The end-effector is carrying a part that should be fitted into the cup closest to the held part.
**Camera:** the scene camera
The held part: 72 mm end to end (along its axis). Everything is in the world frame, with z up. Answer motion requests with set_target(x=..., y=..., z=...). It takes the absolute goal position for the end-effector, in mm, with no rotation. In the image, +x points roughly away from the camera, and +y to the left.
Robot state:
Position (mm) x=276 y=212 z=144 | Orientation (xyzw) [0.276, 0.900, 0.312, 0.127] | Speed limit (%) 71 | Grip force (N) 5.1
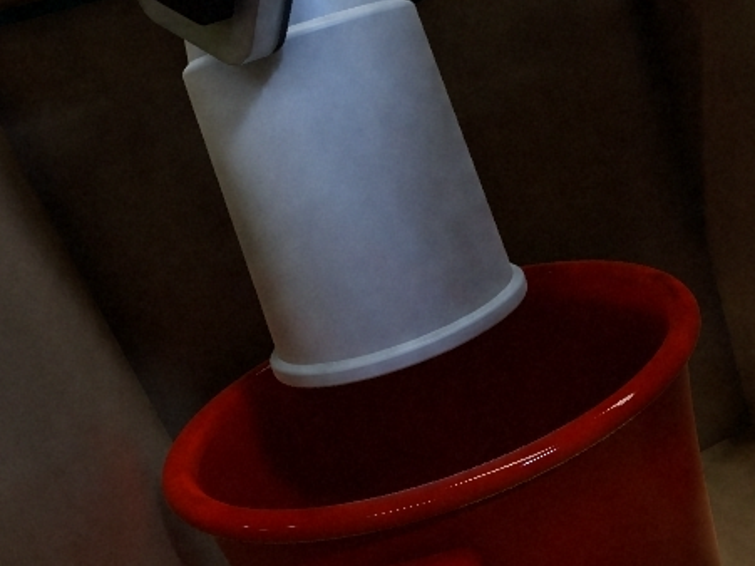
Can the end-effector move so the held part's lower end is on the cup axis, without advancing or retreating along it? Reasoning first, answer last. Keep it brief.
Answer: Now at x=276 y=212 z=144
Move by x=-7 y=-3 z=0
x: 276 - 7 = 269
y: 212 - 3 = 209
z: 144 + 0 = 144
So: set_target(x=269, y=209, z=144)
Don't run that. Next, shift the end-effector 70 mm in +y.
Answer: set_target(x=276, y=282, z=144)
